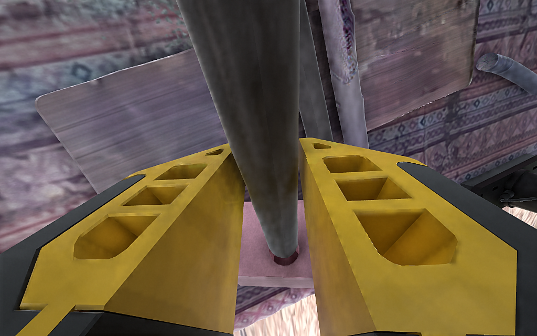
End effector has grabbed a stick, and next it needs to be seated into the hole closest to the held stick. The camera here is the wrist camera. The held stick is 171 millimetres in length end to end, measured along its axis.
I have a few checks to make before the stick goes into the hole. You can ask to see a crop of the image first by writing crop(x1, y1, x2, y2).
crop(220, 180, 370, 330)
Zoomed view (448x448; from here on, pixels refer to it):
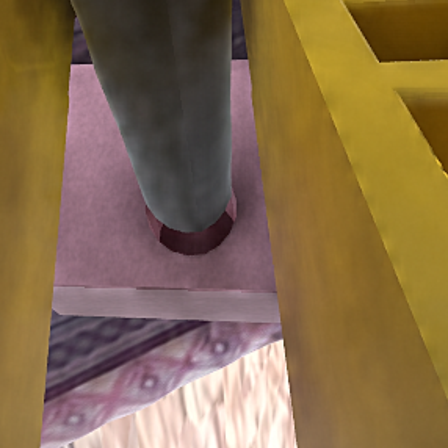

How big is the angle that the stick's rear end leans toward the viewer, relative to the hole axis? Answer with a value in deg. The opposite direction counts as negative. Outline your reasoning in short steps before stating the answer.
If it were straight, the stick would be seen about 21° from end-on
It's seen about 18° from end-on
Its rear end leans 21 - 18 = 3° toward the viewer, so its leading end points away from the viewer
So: 3

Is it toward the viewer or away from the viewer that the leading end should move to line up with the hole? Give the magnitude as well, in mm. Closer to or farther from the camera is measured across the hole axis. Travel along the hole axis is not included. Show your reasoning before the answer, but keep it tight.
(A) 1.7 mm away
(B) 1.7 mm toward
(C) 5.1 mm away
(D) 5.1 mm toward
Leading end at (186, 185), hole at (190, 205)
Gap along the axis ≈ 9.3 mm
Pushed straight in, it lands at (190, 198)
Its miss has a component of 6.9 px away from the viewer
Scale that way ≈ 3.95 px/mm
Offset = 6.9 / 3.95 = 1.7 mm
So: B

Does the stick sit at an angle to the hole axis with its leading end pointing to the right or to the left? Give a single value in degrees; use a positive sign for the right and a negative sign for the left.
-1

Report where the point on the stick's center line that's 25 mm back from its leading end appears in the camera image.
(180, 147)

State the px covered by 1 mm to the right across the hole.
3.9

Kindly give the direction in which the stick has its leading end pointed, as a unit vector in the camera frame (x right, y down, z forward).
[0.12, 0.63, 0.77]

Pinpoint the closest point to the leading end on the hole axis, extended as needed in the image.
(187, 192)
